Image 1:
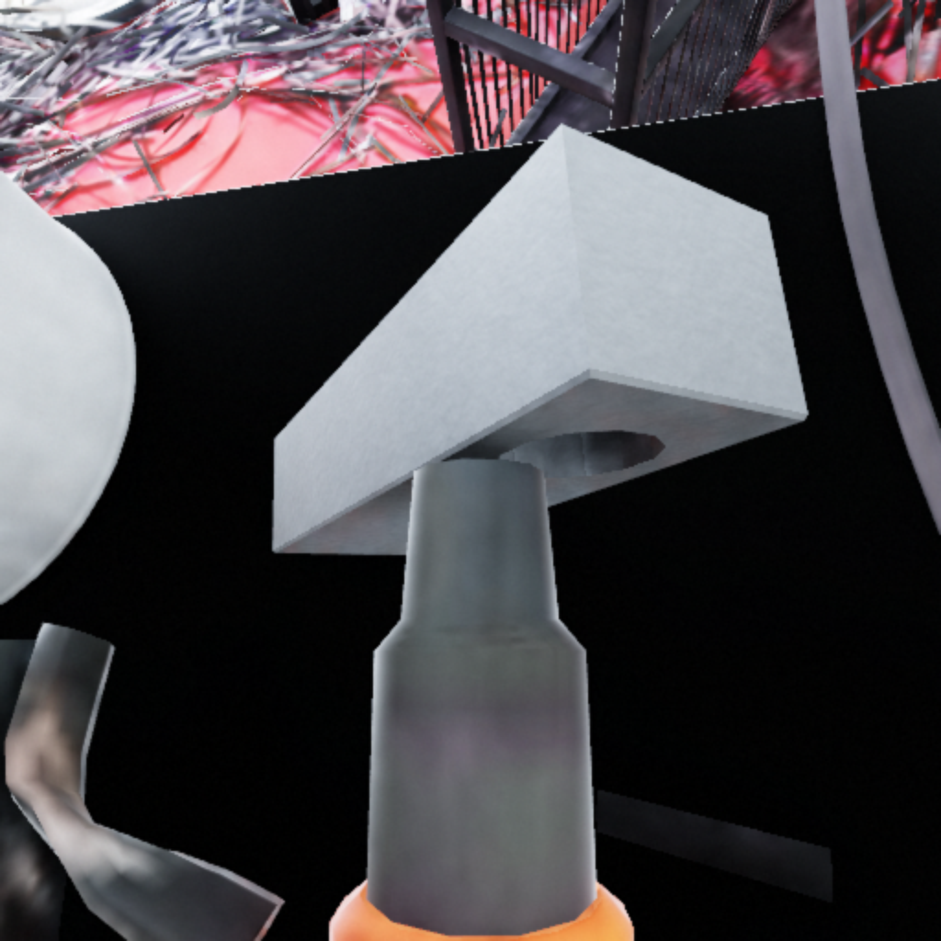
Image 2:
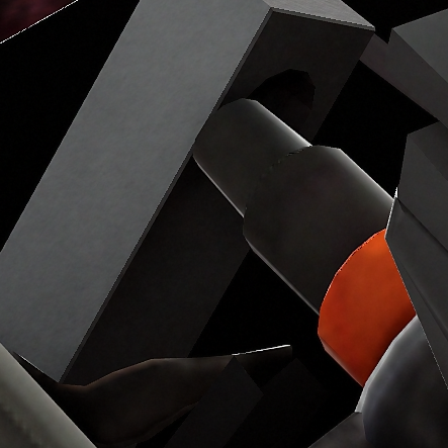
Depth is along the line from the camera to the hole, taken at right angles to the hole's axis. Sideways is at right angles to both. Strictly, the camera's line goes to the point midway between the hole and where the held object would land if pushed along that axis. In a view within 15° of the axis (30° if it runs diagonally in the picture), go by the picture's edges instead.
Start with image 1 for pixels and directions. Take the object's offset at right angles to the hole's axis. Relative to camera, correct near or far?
Far
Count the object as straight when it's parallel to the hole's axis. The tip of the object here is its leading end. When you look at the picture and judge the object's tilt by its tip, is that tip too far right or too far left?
The tip is too far right.
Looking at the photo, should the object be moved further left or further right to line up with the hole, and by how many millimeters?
Further right, 11.1 mm
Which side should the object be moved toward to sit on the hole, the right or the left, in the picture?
right
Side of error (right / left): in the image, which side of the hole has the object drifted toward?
Left
